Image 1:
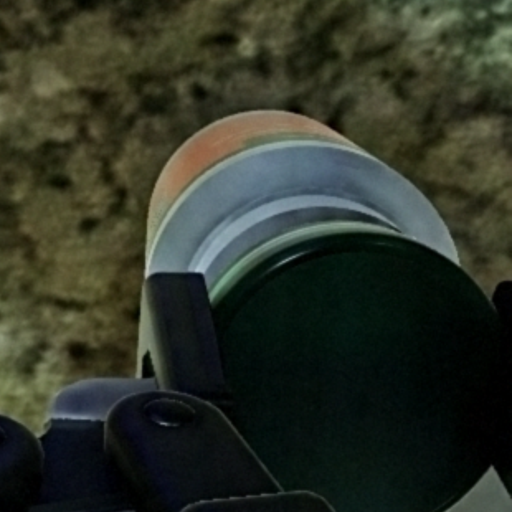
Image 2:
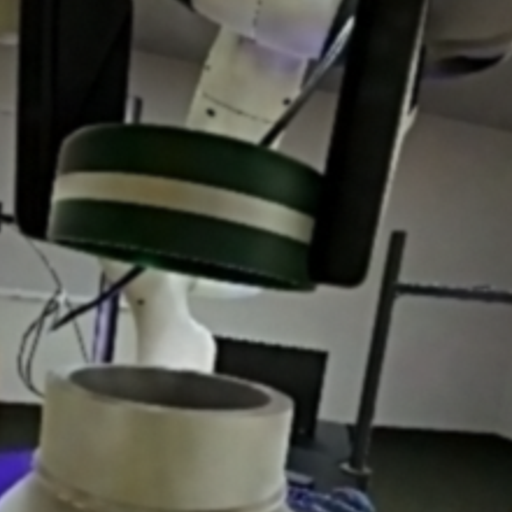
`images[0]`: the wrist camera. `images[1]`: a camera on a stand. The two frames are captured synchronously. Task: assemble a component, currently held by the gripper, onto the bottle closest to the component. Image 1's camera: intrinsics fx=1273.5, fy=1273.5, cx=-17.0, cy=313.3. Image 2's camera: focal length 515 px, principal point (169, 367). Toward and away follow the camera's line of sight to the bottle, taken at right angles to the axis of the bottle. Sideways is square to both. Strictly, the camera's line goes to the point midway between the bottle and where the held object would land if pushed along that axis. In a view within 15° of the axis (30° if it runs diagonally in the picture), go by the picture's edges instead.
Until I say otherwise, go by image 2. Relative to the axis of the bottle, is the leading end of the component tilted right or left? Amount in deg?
4° left
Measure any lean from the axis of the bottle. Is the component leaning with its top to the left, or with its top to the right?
Top to the right
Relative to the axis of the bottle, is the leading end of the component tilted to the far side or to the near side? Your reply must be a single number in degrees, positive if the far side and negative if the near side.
-1
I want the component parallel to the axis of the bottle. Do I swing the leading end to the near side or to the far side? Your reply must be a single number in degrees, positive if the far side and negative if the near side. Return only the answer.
+1
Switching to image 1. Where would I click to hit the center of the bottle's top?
(317, 333)
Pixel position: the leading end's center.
(331, 368)
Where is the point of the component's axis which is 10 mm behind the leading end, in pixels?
(347, 386)
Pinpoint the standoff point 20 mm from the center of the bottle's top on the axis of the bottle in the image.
(336, 370)
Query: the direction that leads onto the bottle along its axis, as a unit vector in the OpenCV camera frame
[0.13, -0.23, 0.97]
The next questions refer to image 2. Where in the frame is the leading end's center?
(181, 267)
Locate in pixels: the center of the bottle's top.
(170, 384)
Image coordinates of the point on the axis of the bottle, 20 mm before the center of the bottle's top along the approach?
(185, 253)
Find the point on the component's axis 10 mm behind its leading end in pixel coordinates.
(194, 199)
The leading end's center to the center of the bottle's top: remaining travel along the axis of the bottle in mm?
17.8 mm
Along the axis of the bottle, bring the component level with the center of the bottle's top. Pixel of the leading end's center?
(167, 384)
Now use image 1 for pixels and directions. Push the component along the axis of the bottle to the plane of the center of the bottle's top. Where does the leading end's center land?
(315, 335)
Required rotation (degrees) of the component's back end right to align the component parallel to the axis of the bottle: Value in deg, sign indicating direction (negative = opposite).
-4
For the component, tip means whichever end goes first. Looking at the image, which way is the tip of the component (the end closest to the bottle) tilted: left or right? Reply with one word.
left
